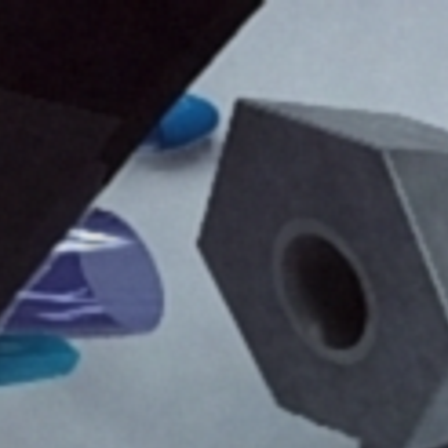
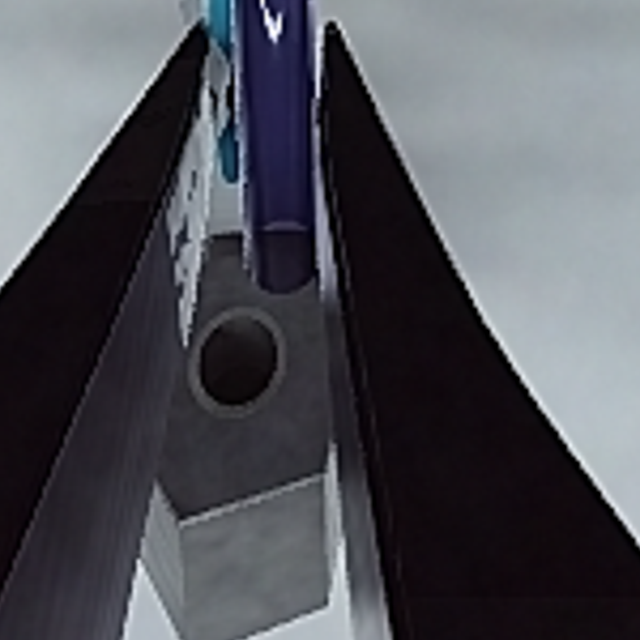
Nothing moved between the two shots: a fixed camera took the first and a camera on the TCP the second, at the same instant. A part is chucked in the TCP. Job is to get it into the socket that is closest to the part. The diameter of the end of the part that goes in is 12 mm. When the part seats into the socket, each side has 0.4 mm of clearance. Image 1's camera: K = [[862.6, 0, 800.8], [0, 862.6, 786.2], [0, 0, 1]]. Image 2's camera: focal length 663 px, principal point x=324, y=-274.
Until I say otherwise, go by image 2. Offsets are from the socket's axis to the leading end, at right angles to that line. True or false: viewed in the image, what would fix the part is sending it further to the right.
False
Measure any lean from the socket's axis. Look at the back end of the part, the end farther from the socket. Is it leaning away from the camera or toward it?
Toward it
